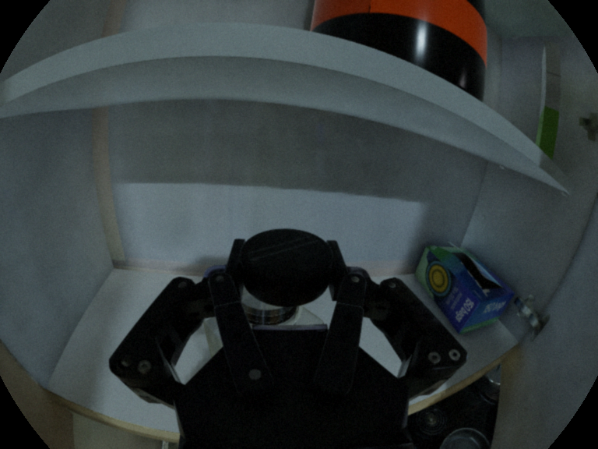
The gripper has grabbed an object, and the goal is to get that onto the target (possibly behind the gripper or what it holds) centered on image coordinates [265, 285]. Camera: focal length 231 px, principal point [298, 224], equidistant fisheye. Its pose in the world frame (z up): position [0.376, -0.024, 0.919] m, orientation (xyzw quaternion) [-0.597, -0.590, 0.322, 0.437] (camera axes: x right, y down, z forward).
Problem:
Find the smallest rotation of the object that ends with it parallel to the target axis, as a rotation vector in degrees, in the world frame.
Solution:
[-5, -3, 0]
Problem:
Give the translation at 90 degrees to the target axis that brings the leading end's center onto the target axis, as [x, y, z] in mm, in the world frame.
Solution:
[-5.8, -12.5, 0.0]
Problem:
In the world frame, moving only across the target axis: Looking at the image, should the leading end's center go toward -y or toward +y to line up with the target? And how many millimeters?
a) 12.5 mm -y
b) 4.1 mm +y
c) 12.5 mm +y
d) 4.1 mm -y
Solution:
a
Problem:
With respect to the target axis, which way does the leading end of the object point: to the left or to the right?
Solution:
Right
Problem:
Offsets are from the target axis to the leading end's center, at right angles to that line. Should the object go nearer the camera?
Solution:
No
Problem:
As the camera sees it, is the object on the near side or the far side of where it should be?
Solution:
the near side
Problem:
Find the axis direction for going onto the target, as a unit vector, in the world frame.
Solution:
[0.00, 0.00, -1.00]
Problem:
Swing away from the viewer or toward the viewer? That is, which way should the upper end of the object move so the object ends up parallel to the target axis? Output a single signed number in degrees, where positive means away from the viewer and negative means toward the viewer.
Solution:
3.0
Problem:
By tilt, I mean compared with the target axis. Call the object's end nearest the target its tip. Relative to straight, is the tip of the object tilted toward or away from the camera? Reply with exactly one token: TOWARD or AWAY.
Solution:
AWAY
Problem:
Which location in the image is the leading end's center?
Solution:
[285, 275]
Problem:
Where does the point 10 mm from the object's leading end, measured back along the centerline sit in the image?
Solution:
[286, 262]
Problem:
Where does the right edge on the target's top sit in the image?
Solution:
[300, 289]
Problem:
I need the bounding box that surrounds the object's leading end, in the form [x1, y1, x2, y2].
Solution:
[242, 251, 329, 307]
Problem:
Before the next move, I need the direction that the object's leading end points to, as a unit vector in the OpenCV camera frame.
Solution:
[-0.05, 0.89, 0.46]
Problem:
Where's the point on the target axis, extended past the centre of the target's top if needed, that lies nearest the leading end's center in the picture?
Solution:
[266, 268]
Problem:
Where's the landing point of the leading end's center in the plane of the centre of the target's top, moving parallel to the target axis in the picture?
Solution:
[283, 292]
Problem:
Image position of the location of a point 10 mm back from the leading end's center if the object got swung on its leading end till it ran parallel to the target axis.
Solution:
[287, 262]
